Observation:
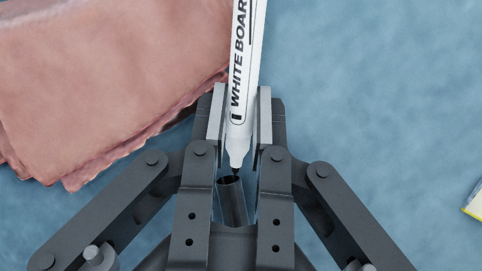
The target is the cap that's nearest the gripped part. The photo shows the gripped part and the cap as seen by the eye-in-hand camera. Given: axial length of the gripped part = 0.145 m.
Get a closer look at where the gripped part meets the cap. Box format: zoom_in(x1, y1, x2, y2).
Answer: zoom_in(190, 110, 290, 210)
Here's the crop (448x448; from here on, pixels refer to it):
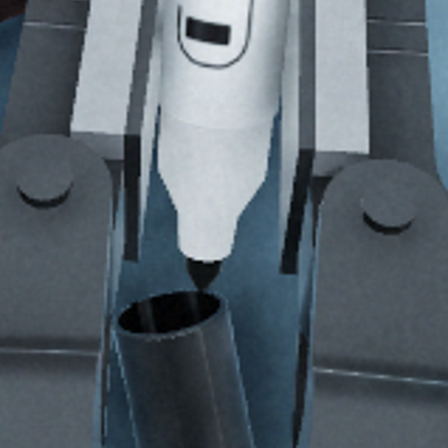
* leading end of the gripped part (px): (201, 287)
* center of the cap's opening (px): (169, 312)
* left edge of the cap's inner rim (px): (117, 322)
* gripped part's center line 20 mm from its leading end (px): (214, 147)
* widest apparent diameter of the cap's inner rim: 104 px
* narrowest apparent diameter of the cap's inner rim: 38 px
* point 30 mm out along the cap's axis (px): (125, 85)
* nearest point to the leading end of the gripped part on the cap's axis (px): (164, 286)
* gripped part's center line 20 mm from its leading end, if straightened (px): (173, 134)
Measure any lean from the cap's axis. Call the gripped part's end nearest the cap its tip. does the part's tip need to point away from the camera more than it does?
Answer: no
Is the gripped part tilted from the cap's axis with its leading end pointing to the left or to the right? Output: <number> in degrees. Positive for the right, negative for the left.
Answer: -13
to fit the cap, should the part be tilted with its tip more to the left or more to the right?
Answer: right
